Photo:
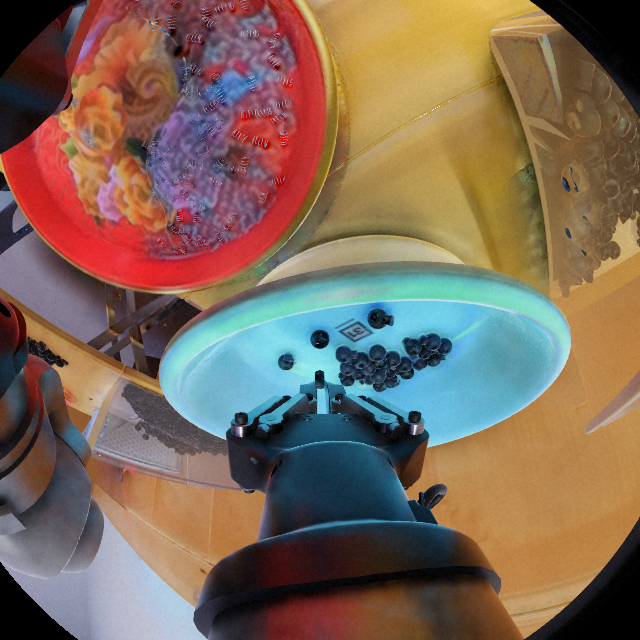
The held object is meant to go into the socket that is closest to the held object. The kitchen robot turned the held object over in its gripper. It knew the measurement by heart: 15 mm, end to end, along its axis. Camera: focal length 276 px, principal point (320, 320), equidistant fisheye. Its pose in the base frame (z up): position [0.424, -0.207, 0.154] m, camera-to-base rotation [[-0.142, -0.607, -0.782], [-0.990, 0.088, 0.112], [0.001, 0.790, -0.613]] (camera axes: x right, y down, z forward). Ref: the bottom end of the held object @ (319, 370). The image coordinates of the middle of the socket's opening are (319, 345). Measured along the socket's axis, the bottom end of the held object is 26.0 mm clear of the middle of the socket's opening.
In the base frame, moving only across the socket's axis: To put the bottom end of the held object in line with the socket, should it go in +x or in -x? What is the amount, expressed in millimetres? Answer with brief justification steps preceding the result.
Move right ≈ 0.3 mm, along [-0.14, -0.99, 0.00]
Move away from the camera ≈ 1.7 mm, along [-0.99, 0.14, 0.00]
x: 0.3 × -0.14 + 1.7 × -0.99 = -1.7 mm
Final answer: -x, 1.7 mm
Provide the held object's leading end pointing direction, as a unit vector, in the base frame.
[0.02, 0.01, -1.00]
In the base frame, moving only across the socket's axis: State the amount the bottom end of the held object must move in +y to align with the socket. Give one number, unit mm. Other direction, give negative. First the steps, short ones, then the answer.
Move right ≈ 0.3 mm, along [-0.14, -0.99, 0.00]
Move away from the camera ≈ 1.7 mm, along [-0.99, 0.14, 0.00]
y: 0.3 × -0.99 + 1.7 × 0.14 = -0.1 mm
Final answer: -0.1
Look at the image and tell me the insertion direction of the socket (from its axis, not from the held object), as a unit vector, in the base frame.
[0.00, 0.00, -1.00]
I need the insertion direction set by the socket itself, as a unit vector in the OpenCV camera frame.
[0.00, -0.79, 0.61]
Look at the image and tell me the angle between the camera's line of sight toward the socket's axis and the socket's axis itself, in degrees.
58 deg
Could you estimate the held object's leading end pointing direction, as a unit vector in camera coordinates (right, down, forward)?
[-0.02, -0.80, 0.60]
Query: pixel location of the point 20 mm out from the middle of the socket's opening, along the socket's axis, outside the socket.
(319, 365)
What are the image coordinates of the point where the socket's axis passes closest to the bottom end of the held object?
(319, 371)
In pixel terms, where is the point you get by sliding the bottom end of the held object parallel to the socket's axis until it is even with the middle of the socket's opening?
(319, 344)
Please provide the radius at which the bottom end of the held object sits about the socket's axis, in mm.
1.7 mm
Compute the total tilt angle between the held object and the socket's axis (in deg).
1 deg
